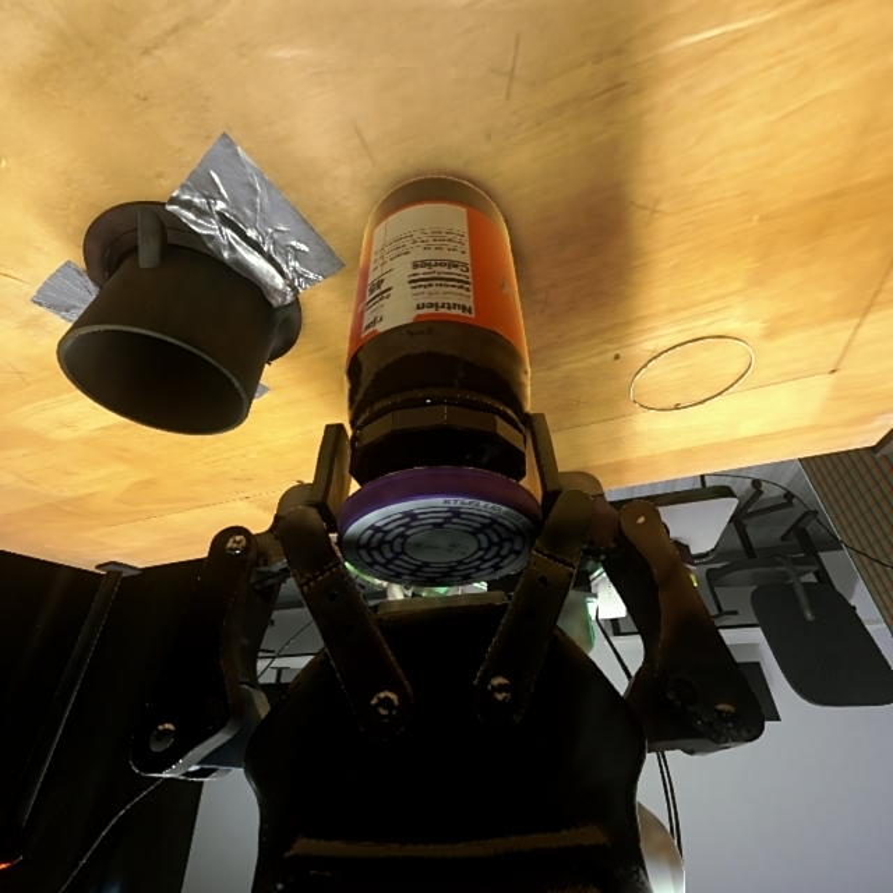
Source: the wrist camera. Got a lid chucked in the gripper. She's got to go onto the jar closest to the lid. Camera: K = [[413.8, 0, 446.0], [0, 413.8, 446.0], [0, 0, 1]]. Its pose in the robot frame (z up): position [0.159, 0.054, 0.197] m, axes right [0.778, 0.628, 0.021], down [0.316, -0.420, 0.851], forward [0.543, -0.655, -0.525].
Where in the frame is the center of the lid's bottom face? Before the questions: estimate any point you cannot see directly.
[440, 525]

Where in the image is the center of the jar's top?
[438, 474]

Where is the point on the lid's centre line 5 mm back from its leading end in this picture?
[440, 539]

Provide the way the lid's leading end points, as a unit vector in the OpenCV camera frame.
[-0.04, -0.77, 0.64]

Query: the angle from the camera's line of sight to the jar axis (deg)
62.2 deg

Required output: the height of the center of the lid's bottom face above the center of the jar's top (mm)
16.0 mm

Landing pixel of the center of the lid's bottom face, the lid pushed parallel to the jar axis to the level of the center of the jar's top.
[439, 482]

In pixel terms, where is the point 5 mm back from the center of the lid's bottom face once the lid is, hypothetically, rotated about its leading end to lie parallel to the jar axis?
[440, 540]

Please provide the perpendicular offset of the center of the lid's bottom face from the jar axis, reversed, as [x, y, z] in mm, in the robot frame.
[-3.9, 4.4, 0.0]

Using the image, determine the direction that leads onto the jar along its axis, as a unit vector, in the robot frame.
[0.00, 0.00, -1.00]

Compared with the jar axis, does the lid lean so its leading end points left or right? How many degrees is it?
Left, 0.8 deg

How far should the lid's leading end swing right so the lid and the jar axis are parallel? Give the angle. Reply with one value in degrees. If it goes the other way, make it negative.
0.8

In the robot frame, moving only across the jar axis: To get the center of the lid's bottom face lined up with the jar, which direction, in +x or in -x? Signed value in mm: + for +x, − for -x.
-3.9

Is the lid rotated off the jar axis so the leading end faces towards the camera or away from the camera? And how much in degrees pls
Away, 7.9 deg

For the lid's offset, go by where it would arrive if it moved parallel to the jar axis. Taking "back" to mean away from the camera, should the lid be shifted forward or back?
forward

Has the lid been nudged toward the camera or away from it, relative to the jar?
Away from it

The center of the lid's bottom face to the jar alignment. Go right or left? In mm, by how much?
Left, 0.3 mm

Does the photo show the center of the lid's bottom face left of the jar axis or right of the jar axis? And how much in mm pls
Right, 0.3 mm

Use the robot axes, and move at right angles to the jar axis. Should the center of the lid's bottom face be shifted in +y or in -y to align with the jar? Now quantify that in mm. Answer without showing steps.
+y, 4.4 mm
